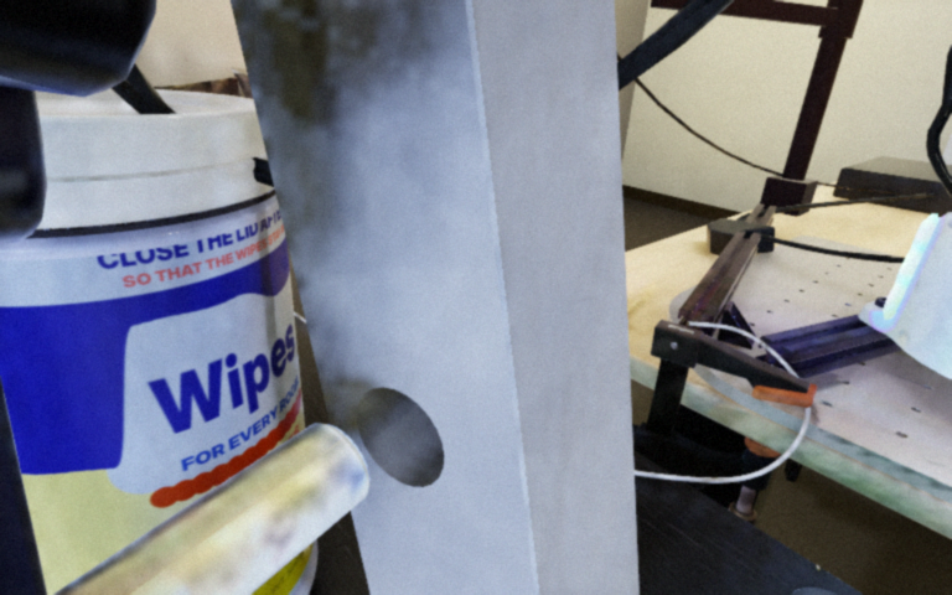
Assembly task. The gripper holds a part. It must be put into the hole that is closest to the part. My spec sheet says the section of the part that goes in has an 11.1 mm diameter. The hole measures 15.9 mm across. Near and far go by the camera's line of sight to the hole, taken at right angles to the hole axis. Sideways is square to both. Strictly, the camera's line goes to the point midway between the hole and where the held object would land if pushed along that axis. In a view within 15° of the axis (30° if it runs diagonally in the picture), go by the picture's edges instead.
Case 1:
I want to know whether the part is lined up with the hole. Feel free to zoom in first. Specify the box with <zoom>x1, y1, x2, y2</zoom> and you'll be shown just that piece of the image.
<zoom>110, 245, 460, 595</zoom>
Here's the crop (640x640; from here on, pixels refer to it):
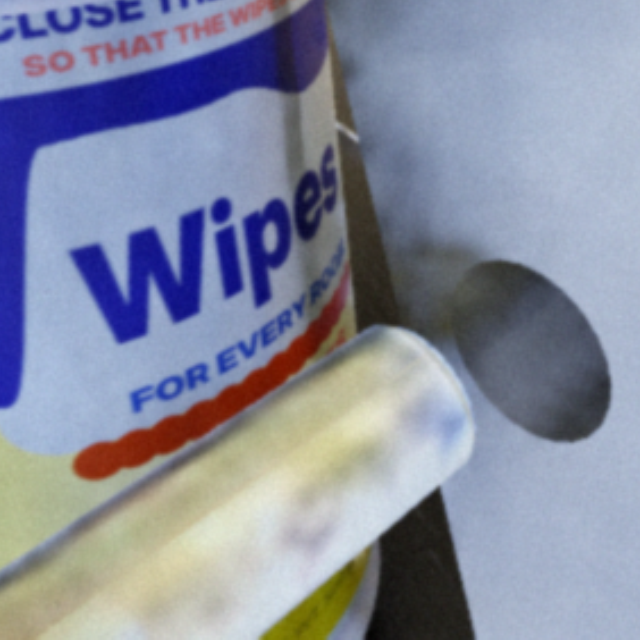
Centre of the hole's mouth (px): [527, 352]
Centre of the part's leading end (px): [426, 387]
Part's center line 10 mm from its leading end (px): [298, 483]
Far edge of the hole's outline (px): [479, 389]
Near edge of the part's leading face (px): [456, 362]
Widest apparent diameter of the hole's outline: 207 px
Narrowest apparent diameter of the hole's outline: 129 px
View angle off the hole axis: 52.9°
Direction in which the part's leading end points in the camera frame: [0.60, -0.37, 0.71]
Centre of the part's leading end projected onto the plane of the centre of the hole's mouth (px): [524, 311]
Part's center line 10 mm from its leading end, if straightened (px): [306, 480]
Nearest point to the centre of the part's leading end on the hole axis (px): [431, 431]
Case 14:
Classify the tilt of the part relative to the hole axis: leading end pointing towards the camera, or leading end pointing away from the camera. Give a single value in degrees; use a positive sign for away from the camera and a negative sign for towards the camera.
-7.4
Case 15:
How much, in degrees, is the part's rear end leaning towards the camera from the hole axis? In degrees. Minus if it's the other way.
-7.4
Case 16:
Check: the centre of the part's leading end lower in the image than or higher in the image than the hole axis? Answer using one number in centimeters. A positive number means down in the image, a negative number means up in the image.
-0.26
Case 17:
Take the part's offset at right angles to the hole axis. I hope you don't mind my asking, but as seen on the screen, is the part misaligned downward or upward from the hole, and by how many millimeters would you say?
Upward, 2.6 mm
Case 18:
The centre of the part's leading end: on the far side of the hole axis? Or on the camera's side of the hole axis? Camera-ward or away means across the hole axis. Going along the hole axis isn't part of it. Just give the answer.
Camera's side
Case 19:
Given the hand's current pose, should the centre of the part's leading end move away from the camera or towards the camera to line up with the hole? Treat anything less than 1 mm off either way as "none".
Away
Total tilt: 7.4°
